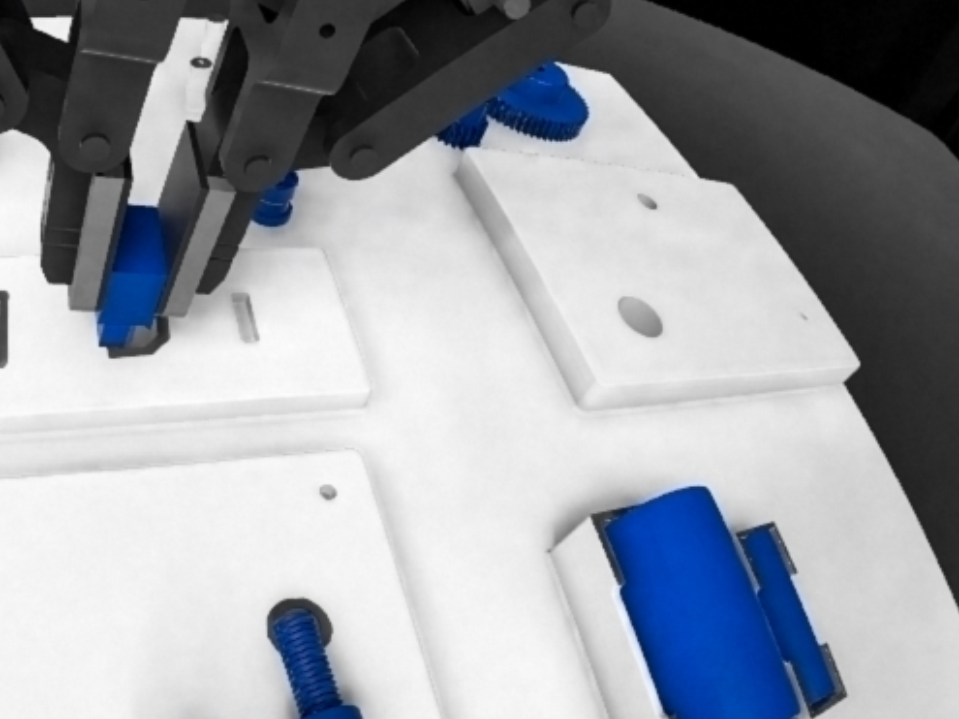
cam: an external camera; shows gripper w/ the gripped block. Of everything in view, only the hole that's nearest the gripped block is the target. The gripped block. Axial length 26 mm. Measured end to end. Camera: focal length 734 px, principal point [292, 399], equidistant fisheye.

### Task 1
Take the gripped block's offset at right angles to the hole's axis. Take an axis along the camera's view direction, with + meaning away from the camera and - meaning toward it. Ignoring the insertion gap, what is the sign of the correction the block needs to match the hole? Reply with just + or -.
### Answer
+
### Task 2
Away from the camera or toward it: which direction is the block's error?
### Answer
Toward the camera.
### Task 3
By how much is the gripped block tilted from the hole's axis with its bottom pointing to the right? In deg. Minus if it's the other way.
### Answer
-9.0
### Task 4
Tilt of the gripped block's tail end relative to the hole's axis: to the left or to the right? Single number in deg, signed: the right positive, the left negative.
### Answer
9.0
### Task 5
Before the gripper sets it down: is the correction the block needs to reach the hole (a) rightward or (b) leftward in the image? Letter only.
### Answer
a
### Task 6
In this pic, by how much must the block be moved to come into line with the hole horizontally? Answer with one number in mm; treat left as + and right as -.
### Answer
-5.4 mm
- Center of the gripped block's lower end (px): [112, 319]
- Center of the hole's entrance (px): [135, 318]
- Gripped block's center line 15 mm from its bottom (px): [124, 274]
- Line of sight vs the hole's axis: 41.5°
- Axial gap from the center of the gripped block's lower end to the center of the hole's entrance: 5.1 mm
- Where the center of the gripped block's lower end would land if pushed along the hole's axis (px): [112, 333]
